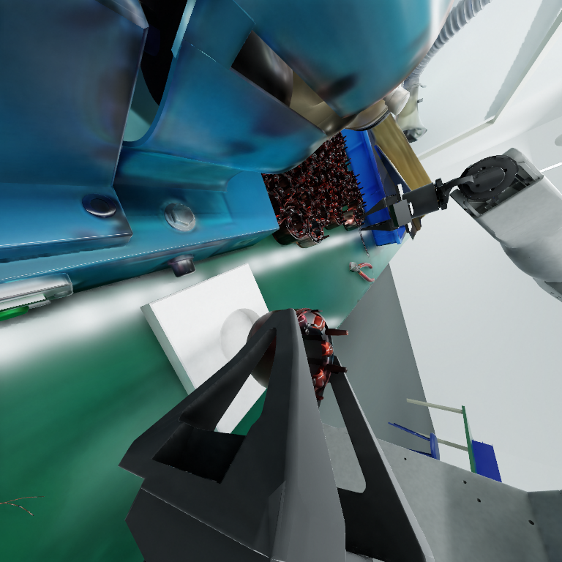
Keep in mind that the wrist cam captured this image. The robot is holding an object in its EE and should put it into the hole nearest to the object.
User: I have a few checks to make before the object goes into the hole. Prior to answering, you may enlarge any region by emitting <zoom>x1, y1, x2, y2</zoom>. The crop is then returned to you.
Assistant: <zoom>140, 240, 420, 520</zoom>
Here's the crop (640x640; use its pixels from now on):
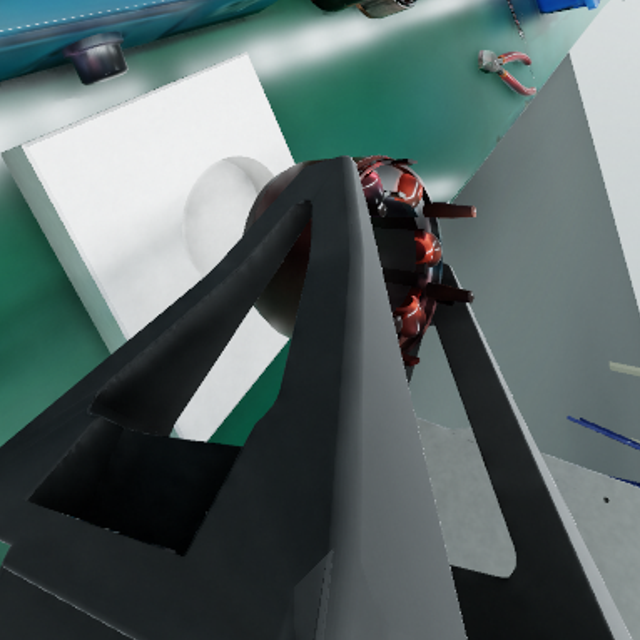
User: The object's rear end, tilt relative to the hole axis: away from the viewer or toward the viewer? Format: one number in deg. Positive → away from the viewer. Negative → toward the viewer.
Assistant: 0
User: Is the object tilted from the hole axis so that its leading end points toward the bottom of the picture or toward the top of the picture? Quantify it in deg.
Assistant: Up, 1°
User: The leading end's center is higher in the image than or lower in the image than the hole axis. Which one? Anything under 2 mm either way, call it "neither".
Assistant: Lower
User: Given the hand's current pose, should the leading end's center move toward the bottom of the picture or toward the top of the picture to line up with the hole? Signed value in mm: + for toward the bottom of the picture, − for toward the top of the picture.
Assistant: -7.2
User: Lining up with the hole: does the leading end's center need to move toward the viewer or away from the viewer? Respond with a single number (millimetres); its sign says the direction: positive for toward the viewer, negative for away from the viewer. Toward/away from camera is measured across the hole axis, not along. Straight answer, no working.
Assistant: -12.3
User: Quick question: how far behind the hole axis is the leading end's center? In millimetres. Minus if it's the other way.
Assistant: -12.3
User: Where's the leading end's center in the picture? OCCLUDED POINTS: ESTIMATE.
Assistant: (304, 243)
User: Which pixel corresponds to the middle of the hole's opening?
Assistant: (239, 218)
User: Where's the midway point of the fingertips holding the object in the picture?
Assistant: (382, 219)
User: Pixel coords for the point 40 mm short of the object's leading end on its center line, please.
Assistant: (421, 257)
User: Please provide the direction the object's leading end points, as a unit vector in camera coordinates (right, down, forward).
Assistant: [-0.72, 0.16, 0.67]
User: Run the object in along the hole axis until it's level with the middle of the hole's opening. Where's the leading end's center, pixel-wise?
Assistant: (210, 236)
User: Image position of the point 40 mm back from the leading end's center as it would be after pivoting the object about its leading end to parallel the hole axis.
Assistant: (422, 253)
